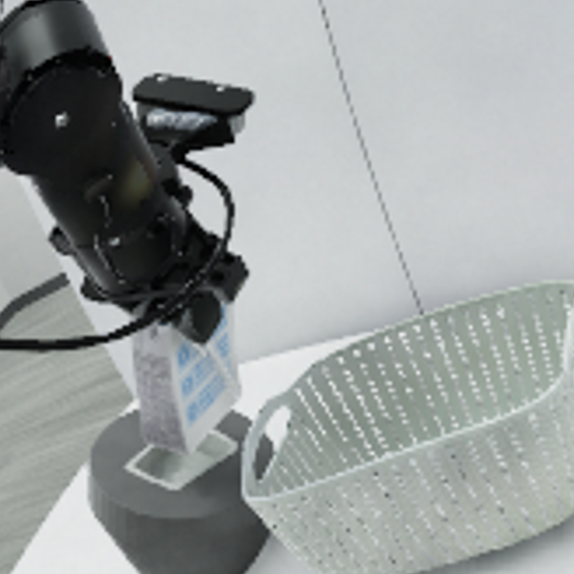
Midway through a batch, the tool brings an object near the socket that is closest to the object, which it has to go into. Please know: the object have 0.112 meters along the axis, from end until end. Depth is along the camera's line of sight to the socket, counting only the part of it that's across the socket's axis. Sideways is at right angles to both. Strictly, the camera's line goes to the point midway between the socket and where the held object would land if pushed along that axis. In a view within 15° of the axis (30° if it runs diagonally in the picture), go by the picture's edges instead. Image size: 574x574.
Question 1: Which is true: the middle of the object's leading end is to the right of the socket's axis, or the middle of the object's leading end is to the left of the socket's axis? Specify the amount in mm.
Can't tell exactly from this view: probably between 0.0 mm and 11.0 mm right. I'd look again from closer, or from another side.

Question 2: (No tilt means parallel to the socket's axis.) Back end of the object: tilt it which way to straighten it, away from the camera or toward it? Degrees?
Away from the camera, 11.6°

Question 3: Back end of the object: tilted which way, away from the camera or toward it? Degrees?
Toward the camera, 11.6°
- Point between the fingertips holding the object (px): (187, 320)

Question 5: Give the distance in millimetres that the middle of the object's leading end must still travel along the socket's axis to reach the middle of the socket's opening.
Unclear at this size: probably 14 to 90 mm. A closer look would help.

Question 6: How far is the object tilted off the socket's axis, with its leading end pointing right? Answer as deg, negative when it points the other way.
+14.1

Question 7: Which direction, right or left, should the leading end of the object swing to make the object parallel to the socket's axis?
Left
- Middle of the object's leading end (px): (194, 420)
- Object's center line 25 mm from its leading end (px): (191, 391)
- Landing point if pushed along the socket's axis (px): (189, 454)
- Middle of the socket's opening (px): (183, 454)
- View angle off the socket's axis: 56.6°
